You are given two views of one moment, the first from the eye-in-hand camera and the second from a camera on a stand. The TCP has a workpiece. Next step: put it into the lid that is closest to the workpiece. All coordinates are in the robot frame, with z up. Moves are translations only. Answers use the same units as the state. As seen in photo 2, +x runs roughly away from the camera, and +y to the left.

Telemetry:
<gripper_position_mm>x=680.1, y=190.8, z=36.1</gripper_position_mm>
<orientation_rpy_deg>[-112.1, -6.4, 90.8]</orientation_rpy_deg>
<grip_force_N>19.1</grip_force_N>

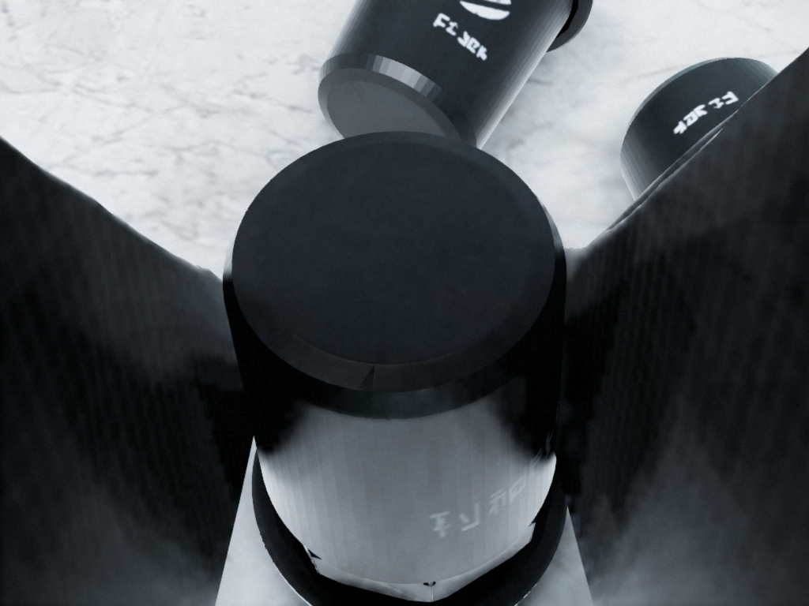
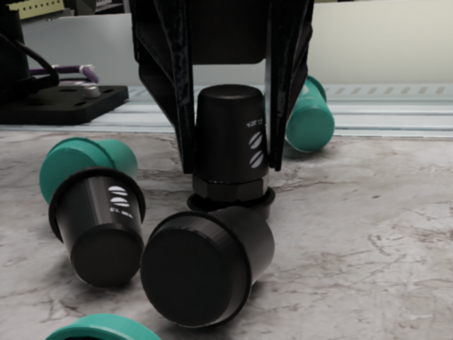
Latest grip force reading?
19.1 N
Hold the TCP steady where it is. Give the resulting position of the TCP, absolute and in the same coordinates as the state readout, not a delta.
x=680.1, y=190.8, z=36.1
